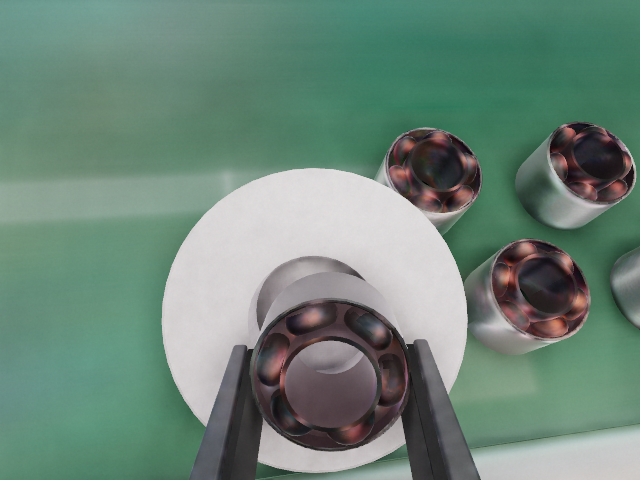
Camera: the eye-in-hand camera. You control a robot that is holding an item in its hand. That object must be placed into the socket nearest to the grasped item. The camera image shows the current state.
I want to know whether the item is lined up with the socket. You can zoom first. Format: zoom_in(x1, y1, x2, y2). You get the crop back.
zoom_in(210, 200, 470, 460)
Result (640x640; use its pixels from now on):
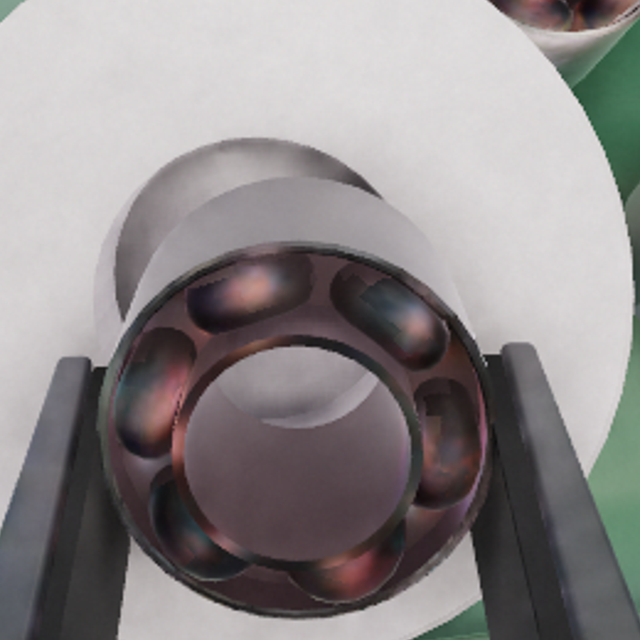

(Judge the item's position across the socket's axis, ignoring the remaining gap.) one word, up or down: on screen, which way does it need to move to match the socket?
up

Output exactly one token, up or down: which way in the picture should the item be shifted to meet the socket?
up

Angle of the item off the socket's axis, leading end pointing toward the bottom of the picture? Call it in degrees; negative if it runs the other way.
-8

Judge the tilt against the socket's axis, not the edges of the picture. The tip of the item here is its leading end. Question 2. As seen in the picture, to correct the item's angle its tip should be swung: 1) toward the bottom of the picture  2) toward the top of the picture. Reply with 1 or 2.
1
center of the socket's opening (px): (255, 300)
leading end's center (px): (296, 337)
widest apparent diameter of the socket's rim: 327 px
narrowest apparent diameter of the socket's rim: 322 px
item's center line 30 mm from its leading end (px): (297, 428)
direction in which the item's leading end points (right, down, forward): [0.02, -0.16, 0.99]
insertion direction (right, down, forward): [0.02, -0.02, 1.00]
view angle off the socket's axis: 10°

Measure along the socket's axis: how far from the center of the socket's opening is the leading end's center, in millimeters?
Hard to tell from nearly end-on: about 0 to 11 mm. A look from the side would settle it.
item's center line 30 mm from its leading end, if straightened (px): (297, 392)
